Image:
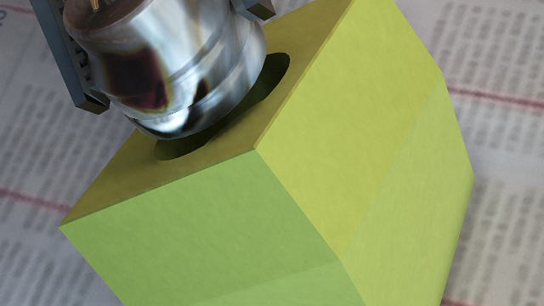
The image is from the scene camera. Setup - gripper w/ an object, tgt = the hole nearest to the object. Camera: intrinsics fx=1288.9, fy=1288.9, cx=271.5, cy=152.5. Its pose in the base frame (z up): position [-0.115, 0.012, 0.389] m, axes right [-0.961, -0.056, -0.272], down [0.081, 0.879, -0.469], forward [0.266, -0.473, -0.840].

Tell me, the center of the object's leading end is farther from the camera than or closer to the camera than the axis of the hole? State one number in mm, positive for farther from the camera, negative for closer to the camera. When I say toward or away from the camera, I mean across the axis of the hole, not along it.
+0.8
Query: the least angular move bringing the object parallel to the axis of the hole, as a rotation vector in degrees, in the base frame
[18, 10, -3]
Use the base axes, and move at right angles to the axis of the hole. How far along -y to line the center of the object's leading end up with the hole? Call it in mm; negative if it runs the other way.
-0.6
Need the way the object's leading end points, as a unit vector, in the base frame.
[-0.28, 0.19, -0.94]
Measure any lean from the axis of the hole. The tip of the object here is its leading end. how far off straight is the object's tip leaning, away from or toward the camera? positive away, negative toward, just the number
+20°
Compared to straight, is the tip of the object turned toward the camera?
No
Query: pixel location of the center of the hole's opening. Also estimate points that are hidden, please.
[220, 105]
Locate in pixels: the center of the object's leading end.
[200, 77]
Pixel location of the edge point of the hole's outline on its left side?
[153, 156]
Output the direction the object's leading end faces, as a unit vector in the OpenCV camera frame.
[0.51, 0.59, 0.62]
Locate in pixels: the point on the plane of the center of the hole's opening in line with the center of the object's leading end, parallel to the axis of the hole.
[220, 104]
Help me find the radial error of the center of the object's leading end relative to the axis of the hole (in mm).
0.8 mm
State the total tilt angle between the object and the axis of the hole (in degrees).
20 deg
